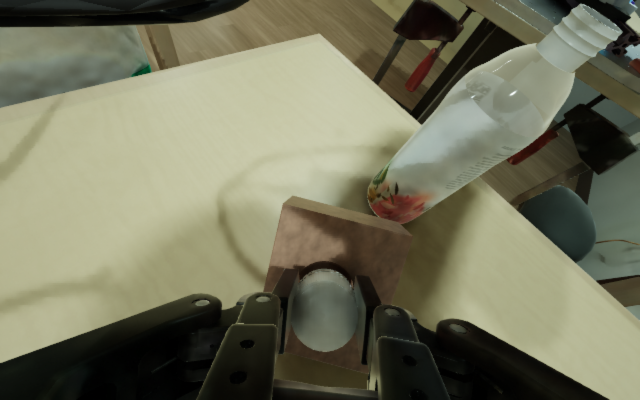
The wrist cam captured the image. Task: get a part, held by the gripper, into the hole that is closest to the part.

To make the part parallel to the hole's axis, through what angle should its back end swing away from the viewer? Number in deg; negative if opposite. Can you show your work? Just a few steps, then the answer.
If it were straight, the part would be seen about 32° from end-on
It's seen about 15° from end-on
Its back end leans 32 - 15 = 17° toward the viewer, so its leading end points away from the viewer
Answer: 17
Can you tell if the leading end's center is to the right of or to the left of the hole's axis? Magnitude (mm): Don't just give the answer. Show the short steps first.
Leading end at (324, 300), hole at (324, 288)
Gap along the axis ≈ 12.0 mm
Pushed straight in, it lands at (325, 288)
Its miss has a component of 0.9 px to the right
Scale that way ≈ 1.74 px/mm
Offset = 0.9 / 1.74 = 0.5 mm
Answer: right, 0.5 mm
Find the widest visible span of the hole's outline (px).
58 px
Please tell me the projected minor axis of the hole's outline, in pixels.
53 px
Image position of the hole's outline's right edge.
(353, 291)
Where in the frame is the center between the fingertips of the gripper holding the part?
(325, 290)
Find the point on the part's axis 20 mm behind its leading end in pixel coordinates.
(324, 313)
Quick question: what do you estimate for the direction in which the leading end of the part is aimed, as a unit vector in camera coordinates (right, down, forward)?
[0.02, 0.13, 0.99]
